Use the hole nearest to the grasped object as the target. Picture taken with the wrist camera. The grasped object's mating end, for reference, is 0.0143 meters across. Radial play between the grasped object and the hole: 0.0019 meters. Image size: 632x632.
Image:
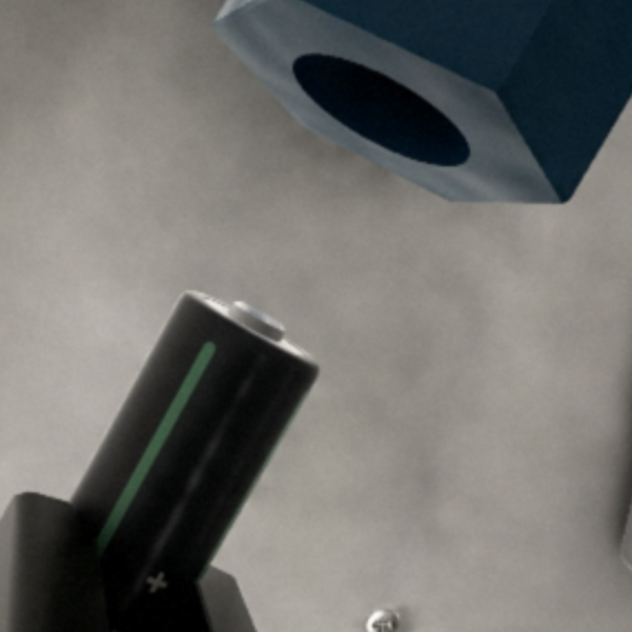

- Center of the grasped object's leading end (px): (261, 313)
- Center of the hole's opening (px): (378, 112)
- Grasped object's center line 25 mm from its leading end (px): (127, 547)
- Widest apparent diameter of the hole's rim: 200 px
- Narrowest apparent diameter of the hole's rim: 65 px
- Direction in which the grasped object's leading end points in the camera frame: [0.48, -0.87, -0.14]
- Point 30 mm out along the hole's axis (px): (209, 396)
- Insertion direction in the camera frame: [0.51, -0.86, 0.01]
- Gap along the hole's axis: 21 mm
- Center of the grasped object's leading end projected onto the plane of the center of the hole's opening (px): (383, 108)
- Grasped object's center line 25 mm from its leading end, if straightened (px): (116, 556)
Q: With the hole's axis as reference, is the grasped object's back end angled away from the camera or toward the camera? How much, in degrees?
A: Away, 9 deg
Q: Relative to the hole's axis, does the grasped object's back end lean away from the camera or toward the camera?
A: Away
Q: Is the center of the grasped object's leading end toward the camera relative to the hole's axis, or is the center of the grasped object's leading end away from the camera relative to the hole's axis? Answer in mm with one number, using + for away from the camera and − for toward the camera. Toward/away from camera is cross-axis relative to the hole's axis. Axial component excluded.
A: -2
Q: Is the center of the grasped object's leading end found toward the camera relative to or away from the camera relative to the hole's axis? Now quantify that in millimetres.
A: Toward, 2 mm
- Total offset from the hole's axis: 2 mm
